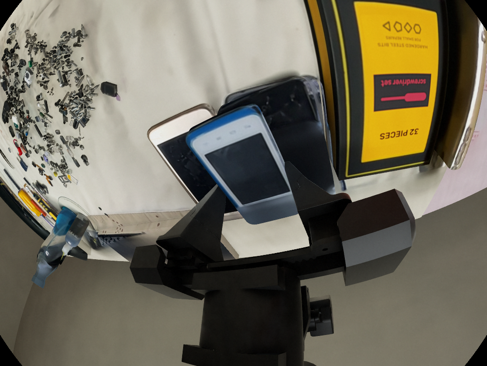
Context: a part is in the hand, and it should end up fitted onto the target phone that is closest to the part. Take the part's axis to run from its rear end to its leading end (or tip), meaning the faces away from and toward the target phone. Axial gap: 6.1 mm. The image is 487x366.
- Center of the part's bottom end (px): x=252, y=172
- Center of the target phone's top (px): x=288, y=163
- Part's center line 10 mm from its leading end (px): x=251, y=180
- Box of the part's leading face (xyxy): [184, 97, 302, 218]
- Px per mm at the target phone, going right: 1.1
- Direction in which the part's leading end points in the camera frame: [0.06, -0.69, 0.72]
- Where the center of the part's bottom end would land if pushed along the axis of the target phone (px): x=252, y=168
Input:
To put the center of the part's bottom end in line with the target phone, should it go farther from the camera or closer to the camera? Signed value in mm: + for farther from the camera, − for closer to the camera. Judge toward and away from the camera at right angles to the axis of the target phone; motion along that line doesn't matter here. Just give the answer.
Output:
-4
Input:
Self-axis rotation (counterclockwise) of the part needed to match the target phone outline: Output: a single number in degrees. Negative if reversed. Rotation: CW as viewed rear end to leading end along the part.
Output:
-0.9
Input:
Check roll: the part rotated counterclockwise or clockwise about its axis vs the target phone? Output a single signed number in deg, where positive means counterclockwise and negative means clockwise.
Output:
+0.9
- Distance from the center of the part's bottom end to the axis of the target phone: 33 mm
